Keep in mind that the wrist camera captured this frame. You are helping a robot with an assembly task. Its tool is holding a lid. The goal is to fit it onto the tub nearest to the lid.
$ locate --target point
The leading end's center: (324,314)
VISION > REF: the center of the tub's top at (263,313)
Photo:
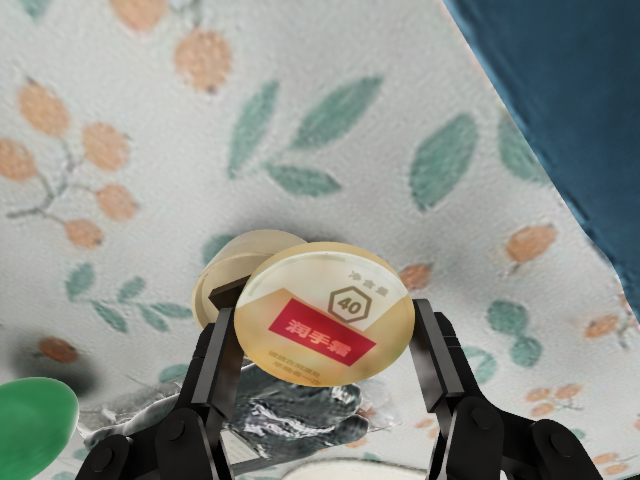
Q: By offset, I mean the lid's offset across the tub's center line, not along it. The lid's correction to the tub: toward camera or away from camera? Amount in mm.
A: Away from camera, 9.8 mm.
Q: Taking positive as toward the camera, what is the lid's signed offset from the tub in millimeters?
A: +9.8 mm
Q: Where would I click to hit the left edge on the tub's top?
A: (189,306)
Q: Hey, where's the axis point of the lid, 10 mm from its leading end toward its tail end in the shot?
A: (324,331)
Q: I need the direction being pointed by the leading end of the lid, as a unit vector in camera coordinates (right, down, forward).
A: [0.00, -0.46, 0.89]
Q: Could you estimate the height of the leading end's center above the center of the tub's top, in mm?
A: 6.9 mm
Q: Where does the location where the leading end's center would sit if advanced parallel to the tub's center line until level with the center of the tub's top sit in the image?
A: (323,304)
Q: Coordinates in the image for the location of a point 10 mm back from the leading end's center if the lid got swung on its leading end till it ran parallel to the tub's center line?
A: (324,331)
